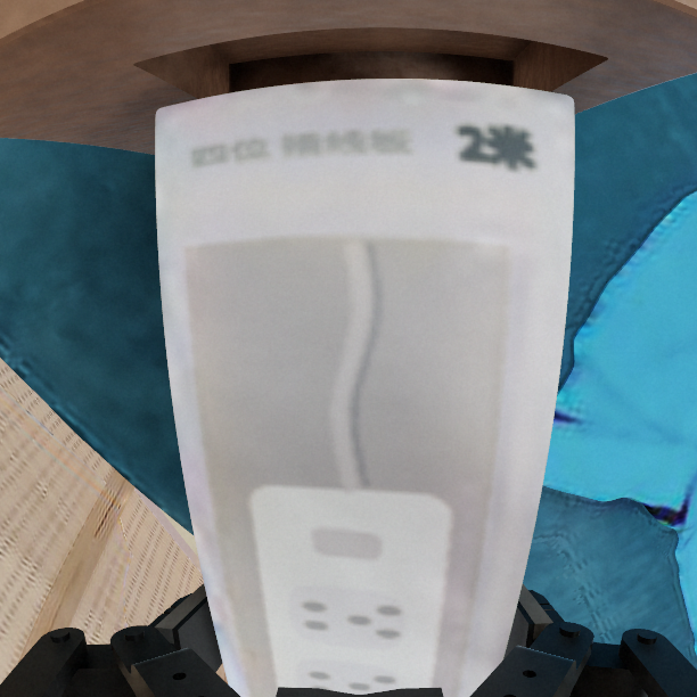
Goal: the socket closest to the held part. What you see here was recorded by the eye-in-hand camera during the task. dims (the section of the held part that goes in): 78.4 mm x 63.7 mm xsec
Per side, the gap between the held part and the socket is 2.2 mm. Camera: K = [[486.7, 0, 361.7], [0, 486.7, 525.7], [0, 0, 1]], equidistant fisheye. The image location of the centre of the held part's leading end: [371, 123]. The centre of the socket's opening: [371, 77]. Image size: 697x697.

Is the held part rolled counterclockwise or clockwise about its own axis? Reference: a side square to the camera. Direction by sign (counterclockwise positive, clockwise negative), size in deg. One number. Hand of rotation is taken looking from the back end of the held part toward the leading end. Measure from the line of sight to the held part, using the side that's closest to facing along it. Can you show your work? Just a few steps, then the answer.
Across its leading end, its midline runs from [215, 137] to [538, 134]
Square to the camera, that would run from [209, 134] to [533, 138]
So it's rolled about 6° counterclockwise
=> 6

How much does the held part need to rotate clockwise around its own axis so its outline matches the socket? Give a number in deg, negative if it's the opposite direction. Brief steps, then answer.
Across its leading end, its midline runs from [215, 137] to [538, 134]
Matched to the socket, that would run from [210, 134] to [534, 137]
So it's rolled about 6° counterclockwise
=> 6

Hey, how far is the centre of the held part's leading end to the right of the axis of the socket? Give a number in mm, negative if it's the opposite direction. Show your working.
Leading end at [371, 123], socket at [371, 77]
Gap along the axis ≈ 11.1 mm
Pushed straight in, it lands at [370, 82]
Its miss has a component of 0.5 px left
Scale that way ≈ 4.39 px/mm
Offset = 0.5 / 4.39 = 0.1 mm
=> -0.1

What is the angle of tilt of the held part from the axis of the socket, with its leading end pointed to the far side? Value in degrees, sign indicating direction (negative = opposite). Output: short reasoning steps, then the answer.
If it were straight, the held part would be seen about 79° from end-on
It's seen about 73° from end-on
Its back end leans 79 - 73 = 6° to the near side, so its leading end points to the far side
=> 6

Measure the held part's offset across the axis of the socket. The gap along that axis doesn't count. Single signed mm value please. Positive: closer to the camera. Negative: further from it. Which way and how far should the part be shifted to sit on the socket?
4.7

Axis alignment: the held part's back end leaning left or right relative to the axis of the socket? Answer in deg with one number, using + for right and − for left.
-1

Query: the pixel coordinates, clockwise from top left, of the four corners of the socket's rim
[130, 63], [611, 58], [512, 115], [231, 118]

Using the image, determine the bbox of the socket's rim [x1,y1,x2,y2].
[130, 58, 611, 118]

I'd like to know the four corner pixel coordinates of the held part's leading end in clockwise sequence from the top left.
[152, 107], [575, 92], [515, 160], [255, 160]

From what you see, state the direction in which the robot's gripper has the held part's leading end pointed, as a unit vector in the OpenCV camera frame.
[0.01, -0.87, -0.50]
